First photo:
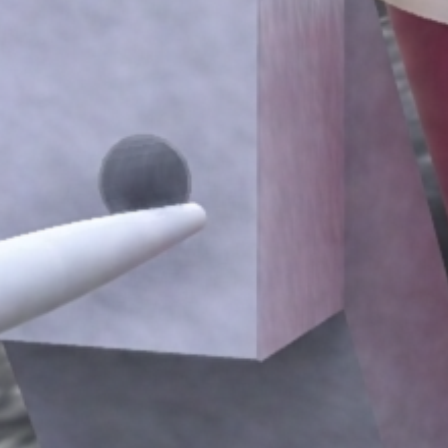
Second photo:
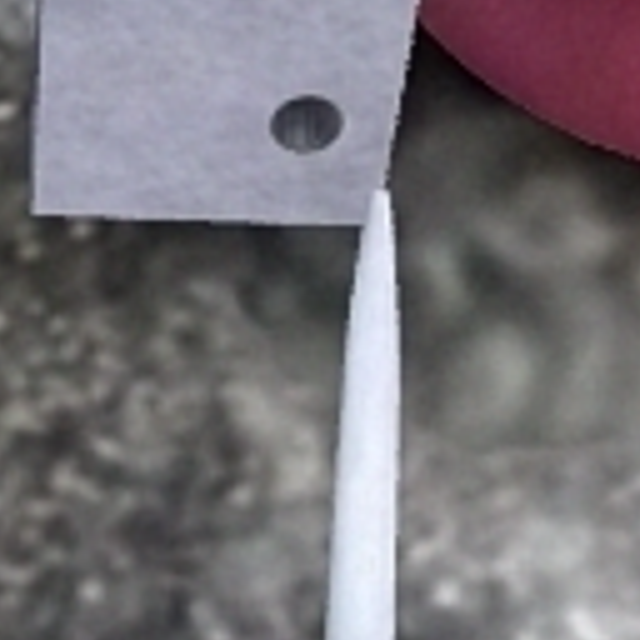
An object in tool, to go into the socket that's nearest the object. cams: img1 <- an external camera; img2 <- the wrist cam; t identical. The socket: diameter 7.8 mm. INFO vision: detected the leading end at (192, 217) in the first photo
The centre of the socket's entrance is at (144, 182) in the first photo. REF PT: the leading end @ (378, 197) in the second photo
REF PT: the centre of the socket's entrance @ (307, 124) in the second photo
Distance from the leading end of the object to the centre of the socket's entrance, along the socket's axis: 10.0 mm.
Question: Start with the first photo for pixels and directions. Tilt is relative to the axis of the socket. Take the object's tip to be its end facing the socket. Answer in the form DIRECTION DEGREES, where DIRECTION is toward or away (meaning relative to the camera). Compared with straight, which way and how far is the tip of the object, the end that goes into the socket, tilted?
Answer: toward 8

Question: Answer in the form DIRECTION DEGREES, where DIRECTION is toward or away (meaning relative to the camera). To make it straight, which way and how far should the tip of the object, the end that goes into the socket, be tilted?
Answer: away 8

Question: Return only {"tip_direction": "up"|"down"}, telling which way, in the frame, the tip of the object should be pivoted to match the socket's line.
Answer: {"tip_direction": "down"}

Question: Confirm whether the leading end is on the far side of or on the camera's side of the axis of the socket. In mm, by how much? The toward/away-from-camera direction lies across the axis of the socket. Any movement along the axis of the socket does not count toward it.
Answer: Camera's side, 6.7 mm

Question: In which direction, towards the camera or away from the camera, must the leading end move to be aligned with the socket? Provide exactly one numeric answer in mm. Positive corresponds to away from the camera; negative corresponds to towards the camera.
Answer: +6.7

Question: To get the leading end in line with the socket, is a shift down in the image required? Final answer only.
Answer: No
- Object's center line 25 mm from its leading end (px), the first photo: (38, 272)
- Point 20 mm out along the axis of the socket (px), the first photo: (61, 199)
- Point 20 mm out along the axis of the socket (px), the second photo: (322, 242)
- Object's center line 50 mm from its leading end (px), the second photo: (362, 568)
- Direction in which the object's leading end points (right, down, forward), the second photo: [0.03, -0.69, 0.72]
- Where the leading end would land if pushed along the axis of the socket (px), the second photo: (369, 140)
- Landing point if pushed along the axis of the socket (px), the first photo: (227, 207)
